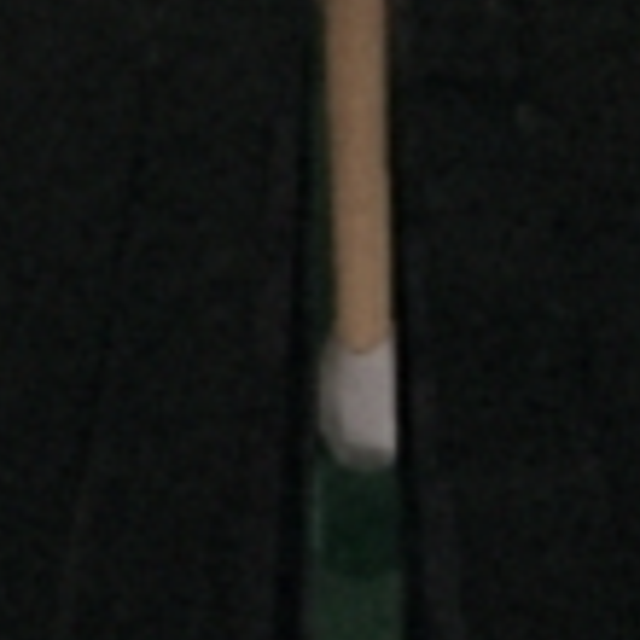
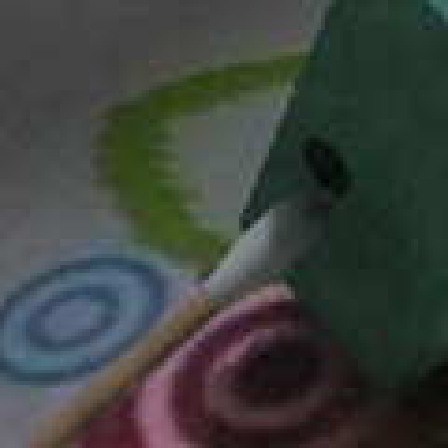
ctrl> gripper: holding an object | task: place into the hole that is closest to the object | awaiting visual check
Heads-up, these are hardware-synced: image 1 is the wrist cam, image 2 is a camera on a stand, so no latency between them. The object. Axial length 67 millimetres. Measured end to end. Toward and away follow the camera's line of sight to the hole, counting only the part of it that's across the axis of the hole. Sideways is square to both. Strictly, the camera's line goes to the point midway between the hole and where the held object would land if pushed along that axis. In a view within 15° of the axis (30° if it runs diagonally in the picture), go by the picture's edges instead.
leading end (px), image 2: [324, 198]

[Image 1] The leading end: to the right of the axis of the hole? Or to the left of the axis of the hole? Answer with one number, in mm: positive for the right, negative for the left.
+0.1
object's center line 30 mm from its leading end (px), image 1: [357, 114]

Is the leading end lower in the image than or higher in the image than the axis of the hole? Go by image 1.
higher

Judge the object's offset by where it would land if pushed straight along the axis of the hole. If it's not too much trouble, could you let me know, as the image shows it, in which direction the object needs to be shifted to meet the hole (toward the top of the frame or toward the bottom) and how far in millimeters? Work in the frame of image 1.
Toward the bottom of the frame, 2.4 mm
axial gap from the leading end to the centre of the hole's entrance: 0.7 mm
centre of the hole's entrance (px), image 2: [327, 167]
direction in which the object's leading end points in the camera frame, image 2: [0.66, -0.52, 0.55]
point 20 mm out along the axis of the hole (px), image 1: [369, 379]
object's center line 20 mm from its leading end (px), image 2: [127, 374]

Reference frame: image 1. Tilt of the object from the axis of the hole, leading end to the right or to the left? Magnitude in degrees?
right, 1 degree

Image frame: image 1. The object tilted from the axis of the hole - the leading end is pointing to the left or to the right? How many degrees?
right, 1 degree
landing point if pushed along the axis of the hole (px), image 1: [365, 448]
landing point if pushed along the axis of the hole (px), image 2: [331, 193]
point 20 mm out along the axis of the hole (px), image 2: [115, 313]
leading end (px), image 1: [365, 443]

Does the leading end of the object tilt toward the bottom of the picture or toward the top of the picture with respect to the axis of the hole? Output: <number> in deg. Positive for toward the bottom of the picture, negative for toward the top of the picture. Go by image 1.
+7

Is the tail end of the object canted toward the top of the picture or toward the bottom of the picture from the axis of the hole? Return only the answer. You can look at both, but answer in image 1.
up
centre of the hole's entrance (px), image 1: [364, 511]

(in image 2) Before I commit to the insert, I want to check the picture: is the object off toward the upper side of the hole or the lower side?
It's off toward the lower side in the picture.

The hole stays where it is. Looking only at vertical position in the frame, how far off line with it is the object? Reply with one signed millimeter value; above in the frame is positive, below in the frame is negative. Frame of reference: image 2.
-1.8 mm
